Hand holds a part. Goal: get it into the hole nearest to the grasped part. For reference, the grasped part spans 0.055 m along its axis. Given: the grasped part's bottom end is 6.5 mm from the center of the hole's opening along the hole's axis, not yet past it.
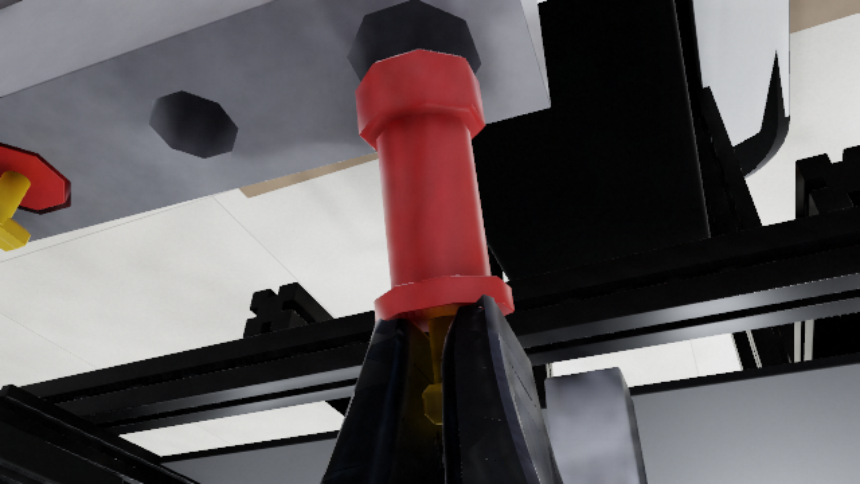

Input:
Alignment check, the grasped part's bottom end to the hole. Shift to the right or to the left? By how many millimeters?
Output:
left, 1 mm

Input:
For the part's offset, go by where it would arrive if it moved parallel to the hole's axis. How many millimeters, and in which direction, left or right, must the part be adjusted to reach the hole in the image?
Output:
1 mm, left
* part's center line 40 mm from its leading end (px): (446, 319)
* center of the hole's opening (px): (414, 60)

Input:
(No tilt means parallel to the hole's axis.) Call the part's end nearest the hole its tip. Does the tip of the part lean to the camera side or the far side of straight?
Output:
It leans to the camera side, by 20°.
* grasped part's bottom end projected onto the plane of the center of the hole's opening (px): (418, 57)
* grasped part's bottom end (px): (416, 81)
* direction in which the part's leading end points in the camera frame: [-0.11, -0.95, 0.30]

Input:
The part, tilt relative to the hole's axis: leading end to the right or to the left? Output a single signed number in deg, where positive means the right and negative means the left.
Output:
-10

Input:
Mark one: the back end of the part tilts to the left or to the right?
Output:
right
